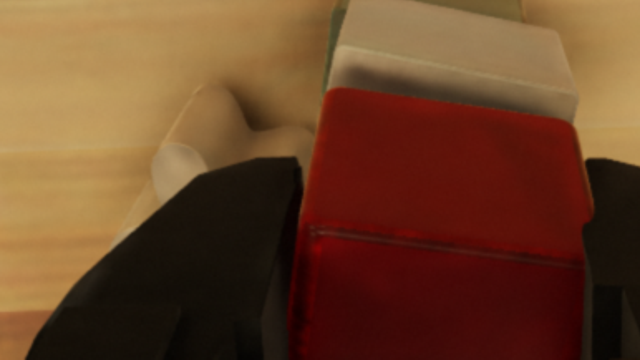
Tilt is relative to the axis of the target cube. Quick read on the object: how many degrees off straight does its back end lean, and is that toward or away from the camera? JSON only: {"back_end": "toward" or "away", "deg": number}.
{"back_end": "away", "deg": 8}
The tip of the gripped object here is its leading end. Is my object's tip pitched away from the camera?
No.
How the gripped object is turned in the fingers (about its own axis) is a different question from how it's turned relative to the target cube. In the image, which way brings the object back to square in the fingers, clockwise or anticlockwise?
anticlockwise
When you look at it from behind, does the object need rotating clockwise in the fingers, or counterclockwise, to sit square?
counterclockwise
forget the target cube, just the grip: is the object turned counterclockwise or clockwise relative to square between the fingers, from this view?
clockwise
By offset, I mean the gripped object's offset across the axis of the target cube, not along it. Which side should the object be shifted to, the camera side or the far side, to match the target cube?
The camera side, 2 mm.
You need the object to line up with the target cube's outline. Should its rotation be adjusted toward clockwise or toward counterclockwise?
It should be adjusted toward clockwise.
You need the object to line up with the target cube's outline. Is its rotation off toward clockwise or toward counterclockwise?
It's off toward counterclockwise.
